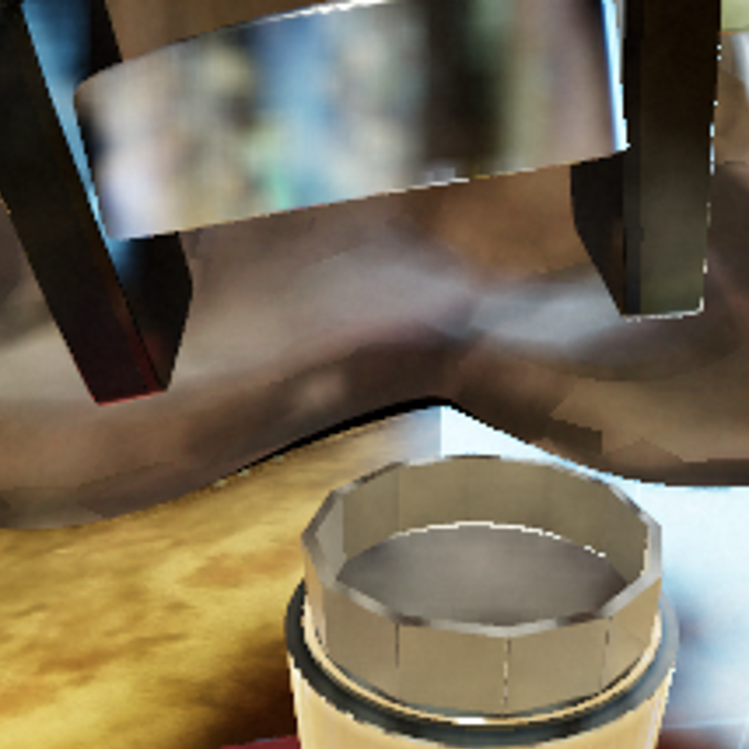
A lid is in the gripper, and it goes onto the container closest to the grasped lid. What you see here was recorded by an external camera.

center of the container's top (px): [486, 527]
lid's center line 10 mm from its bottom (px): [344, 60]
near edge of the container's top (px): [498, 637]
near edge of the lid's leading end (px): [337, 202]
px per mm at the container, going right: 9.7
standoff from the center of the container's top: 36 mm
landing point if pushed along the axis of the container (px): [376, 541]
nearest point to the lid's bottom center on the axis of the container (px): [496, 169]
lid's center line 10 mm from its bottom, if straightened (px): [362, 58]
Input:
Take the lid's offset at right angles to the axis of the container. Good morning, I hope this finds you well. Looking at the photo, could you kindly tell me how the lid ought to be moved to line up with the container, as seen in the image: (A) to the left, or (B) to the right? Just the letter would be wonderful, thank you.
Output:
B
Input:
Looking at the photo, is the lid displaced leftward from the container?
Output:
Yes
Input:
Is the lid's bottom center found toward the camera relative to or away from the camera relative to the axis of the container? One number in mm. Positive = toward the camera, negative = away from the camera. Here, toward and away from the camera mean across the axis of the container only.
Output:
3
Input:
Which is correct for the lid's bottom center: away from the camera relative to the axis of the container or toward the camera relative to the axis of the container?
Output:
toward
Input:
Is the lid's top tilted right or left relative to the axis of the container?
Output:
left
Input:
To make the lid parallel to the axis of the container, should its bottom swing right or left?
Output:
left
